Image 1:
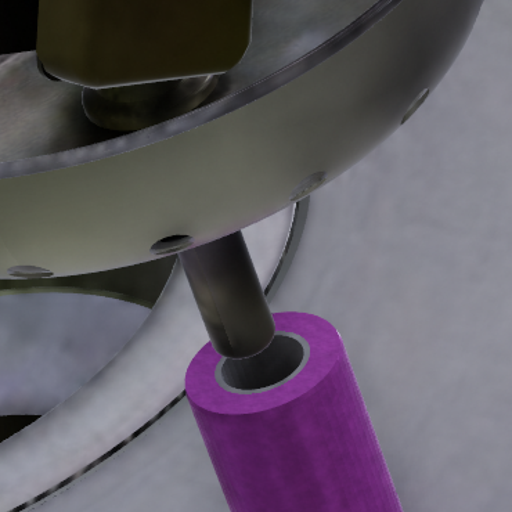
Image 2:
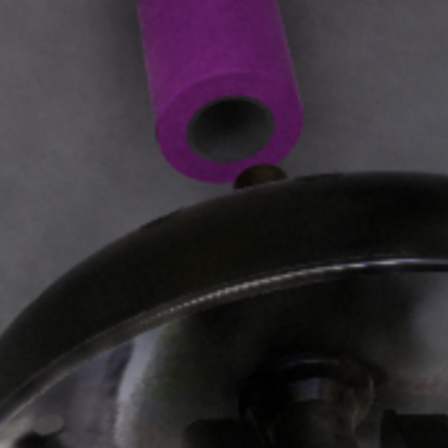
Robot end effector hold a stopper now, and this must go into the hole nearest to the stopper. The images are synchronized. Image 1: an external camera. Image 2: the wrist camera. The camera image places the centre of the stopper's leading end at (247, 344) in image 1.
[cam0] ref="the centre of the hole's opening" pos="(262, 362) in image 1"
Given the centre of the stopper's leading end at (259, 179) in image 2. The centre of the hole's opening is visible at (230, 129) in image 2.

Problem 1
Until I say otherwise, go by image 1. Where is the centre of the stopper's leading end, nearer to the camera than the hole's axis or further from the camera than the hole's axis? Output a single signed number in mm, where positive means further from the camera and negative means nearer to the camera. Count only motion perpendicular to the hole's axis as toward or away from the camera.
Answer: -4.1

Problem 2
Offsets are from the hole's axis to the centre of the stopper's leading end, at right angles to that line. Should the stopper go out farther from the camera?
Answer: Yes
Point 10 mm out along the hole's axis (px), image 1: (234, 286)
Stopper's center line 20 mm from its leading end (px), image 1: (189, 189)
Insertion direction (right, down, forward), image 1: [0.24, 0.79, 0.57]
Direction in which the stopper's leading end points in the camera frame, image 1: [0.24, 0.78, 0.57]
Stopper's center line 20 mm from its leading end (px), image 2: (285, 306)
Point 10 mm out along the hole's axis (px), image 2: (241, 188)
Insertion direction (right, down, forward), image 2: [-0.03, -0.78, 0.63]
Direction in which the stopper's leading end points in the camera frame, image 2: [-0.04, -0.78, 0.63]
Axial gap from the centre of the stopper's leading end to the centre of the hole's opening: 5.6 mm
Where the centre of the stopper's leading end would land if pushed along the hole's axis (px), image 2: (253, 147)
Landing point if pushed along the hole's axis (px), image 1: (262, 386)

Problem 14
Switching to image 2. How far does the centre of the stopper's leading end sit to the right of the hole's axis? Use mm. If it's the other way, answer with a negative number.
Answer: 2.2

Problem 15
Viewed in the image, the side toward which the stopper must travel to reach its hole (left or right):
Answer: Left
